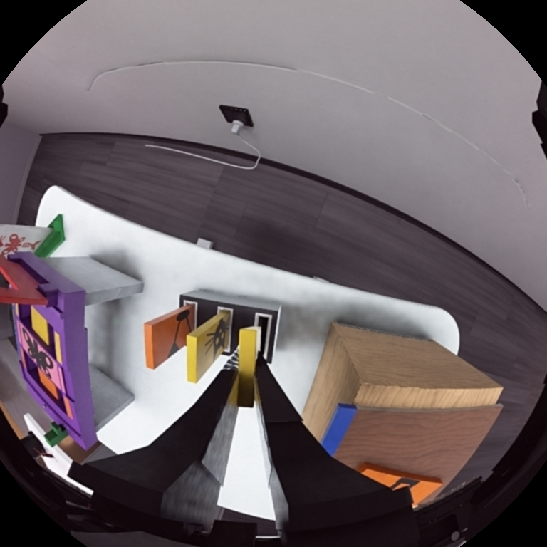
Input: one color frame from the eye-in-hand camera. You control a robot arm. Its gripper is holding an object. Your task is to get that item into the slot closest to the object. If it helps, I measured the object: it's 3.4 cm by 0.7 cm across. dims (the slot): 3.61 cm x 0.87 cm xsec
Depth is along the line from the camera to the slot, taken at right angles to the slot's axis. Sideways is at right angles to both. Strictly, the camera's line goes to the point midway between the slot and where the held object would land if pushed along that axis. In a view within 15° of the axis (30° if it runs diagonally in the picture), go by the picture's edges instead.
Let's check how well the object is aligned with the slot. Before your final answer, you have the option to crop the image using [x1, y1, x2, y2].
[140, 280, 360, 500]
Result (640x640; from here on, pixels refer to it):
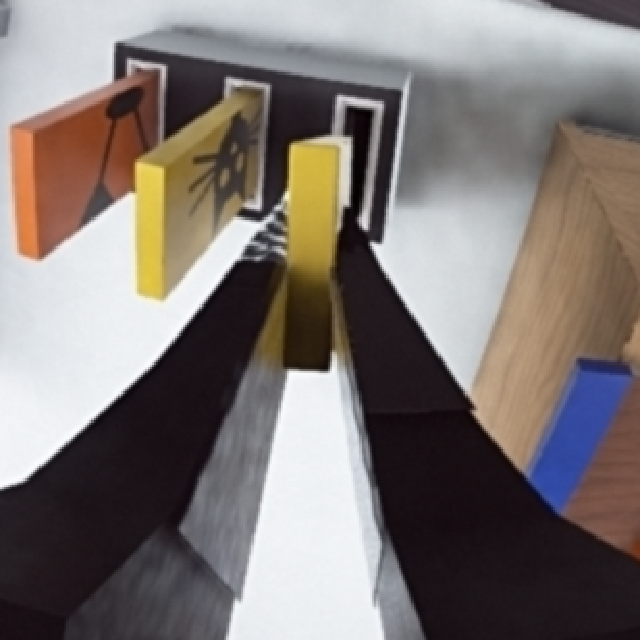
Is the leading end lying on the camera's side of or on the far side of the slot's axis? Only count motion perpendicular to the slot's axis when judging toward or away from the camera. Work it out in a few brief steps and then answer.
Leading end at (337, 196), slot at (352, 165)
Gap along the axis ≈ 15.5 mm
Pushed straight in, it lands at (346, 177)
Its miss has a component of 13.3 px away from the camera
Scale that way ≈ 3.06 px/mm
Offset = 13.3 / 3.06 = 4.3 mm
Answer: Far side
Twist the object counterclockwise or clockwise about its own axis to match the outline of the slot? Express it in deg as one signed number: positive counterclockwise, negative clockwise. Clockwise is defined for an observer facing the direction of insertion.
-5
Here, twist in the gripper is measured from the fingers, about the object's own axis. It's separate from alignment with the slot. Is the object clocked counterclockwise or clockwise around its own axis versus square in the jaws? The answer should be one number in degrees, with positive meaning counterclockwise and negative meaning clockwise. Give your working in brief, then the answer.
Across its leading end, its midline runs from (324, 195) to (349, 197)
Square in the fingers, that would run from (324, 196) to (349, 196)
So it's rolled about 2° clockwise
Answer: -2
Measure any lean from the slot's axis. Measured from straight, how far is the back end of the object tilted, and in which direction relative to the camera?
19°, toward the camera
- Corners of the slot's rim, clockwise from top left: (341, 102), (377, 107), (362, 224), (329, 218)
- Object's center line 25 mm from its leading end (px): (332, 207)
